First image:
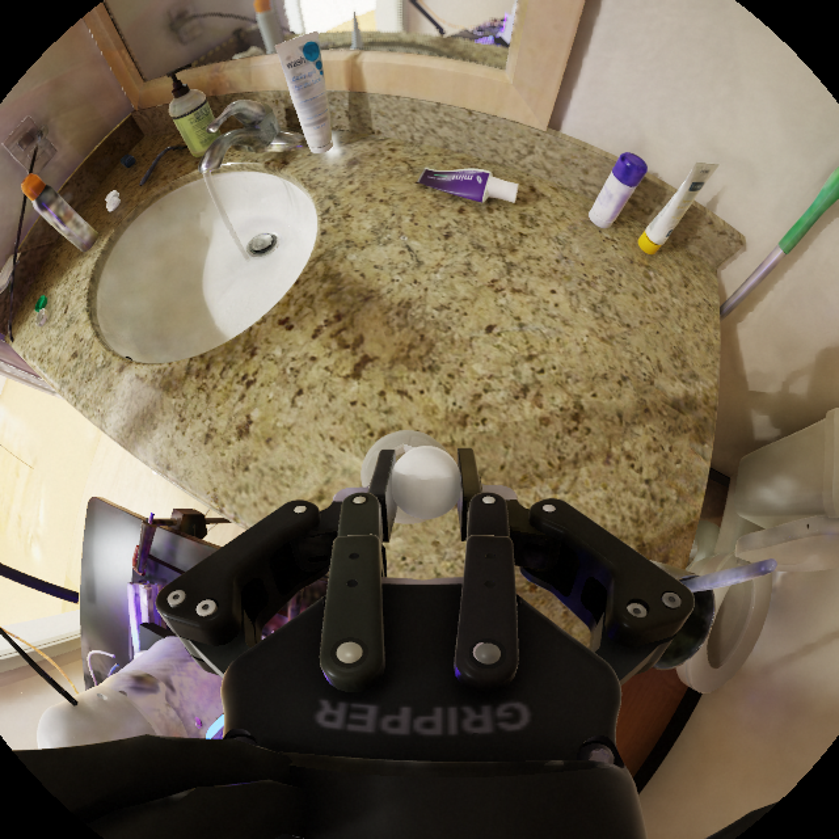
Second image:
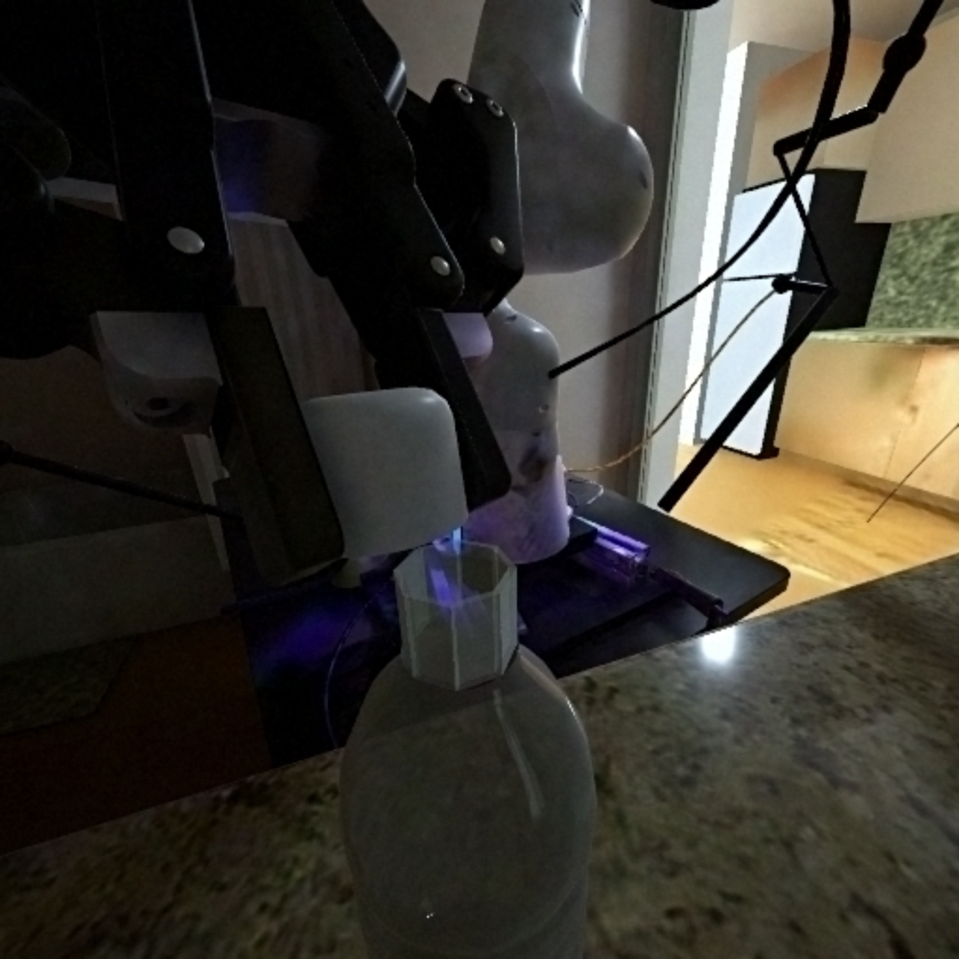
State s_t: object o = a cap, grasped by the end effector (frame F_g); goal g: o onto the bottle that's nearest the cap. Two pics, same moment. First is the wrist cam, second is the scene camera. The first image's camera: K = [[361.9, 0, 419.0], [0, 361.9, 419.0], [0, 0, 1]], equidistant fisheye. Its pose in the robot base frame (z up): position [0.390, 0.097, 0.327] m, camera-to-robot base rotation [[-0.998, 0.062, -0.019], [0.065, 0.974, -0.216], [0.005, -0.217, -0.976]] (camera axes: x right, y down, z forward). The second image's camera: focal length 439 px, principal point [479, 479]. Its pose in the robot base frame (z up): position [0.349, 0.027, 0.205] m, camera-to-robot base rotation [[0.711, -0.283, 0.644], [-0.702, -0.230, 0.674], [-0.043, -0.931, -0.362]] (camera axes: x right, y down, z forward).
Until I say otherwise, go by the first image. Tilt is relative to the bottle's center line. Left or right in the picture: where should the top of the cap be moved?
Right

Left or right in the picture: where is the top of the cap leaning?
Left
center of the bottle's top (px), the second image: [454, 568]
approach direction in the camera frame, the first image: [0.00, 0.22, 0.98]
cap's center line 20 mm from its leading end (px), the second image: [368, 413]
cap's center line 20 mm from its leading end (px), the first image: [425, 484]
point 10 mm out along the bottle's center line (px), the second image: [451, 521]
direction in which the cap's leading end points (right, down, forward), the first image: [0.05, 0.04, 1.00]
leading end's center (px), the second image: [387, 527]

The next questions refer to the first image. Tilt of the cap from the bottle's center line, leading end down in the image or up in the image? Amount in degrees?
up, 10 degrees

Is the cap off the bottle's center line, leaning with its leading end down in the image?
no
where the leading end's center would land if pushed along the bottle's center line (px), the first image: [426, 479]
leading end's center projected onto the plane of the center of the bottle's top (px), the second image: [394, 578]
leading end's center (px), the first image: [426, 478]
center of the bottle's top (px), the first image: [404, 468]
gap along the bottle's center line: 11 mm

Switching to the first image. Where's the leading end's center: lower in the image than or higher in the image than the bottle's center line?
lower

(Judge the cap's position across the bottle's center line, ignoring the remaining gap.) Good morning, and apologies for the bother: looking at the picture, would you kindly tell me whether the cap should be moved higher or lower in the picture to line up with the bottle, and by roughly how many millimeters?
Higher, by 5 mm
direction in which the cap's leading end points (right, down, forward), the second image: [0.12, 0.97, 0.20]
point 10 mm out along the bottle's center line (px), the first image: [403, 466]
